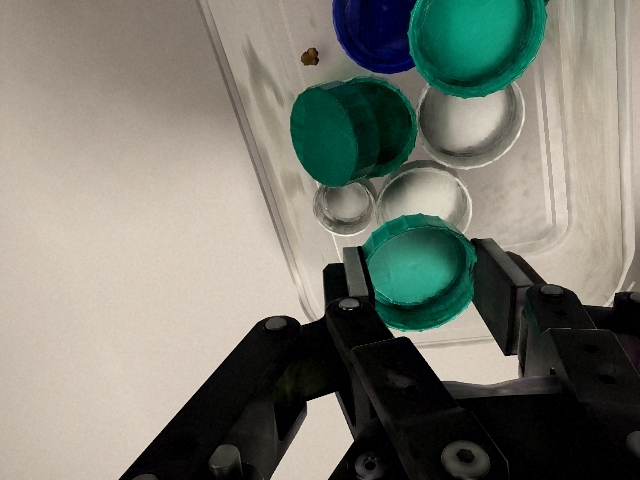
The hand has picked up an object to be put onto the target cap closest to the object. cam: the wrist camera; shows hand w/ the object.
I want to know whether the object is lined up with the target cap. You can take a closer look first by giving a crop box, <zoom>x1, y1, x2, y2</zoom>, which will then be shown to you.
<zoom>310, 90, 550, 330</zoom>
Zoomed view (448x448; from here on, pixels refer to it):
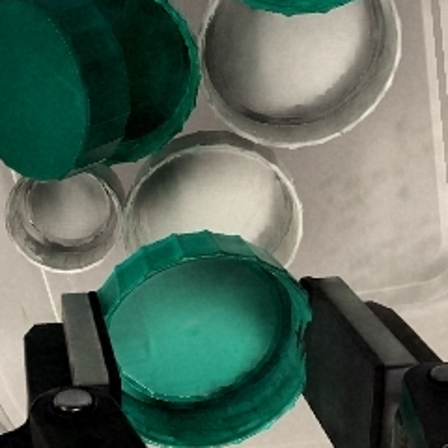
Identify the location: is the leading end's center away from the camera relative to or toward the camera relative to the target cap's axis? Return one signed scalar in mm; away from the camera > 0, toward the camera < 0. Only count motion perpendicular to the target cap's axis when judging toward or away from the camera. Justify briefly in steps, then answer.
Leading end at [191, 324], target cap at [210, 228]
Gap along the axis ≈ 39.7 mm
Pushed straight on, it lands at [194, 237]
Its miss has a component of 8.2 px away from the camera
Scale that way ≈ 4.05 px/mm
Offset = 8.2 / 4.05 = 2.0 mm
Answer: 2.0
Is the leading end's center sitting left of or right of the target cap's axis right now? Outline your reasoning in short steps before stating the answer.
Leading end at [191, 324], target cap at [210, 228]
Gap along the axis ≈ 39.7 mm
Pushed straight on, it lands at [194, 237]
Its miss has a component of 16.8 px left
Scale that way ≈ 4.53 px/mm
Offset = 16.8 / 4.53 = 3.7 mm
Answer: left
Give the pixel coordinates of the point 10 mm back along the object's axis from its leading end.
[202, 352]
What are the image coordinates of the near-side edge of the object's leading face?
[191, 227]
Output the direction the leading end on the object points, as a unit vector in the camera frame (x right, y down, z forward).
[-0.02, -0.45, 0.89]
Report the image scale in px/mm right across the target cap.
4.6
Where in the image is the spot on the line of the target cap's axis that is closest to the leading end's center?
[211, 315]
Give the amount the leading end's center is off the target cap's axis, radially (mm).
4.2
